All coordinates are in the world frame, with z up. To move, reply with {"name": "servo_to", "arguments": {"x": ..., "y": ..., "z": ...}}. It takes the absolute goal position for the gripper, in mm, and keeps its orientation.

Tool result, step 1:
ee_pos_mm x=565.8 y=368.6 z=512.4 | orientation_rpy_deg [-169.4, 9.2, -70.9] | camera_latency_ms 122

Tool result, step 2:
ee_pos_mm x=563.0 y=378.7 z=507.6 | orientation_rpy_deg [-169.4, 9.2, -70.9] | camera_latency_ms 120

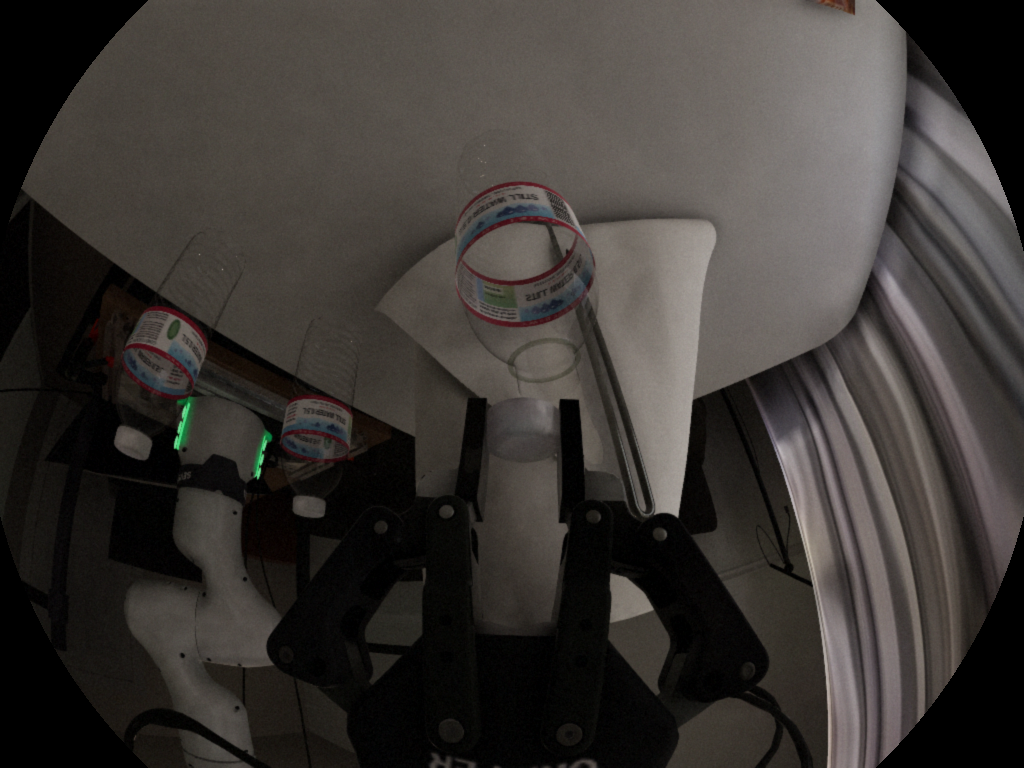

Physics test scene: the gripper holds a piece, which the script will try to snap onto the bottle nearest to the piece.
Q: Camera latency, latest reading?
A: 120 ms
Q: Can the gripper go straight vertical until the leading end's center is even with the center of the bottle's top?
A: {"name": "servo_to", "arguments": {"x": 563.0, "y": 378.7, "z": 499.9}}
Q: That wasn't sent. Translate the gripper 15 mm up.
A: {"name": "servo_to", "arguments": {"x": 563.0, "y": 378.7, "z": 522.6}}
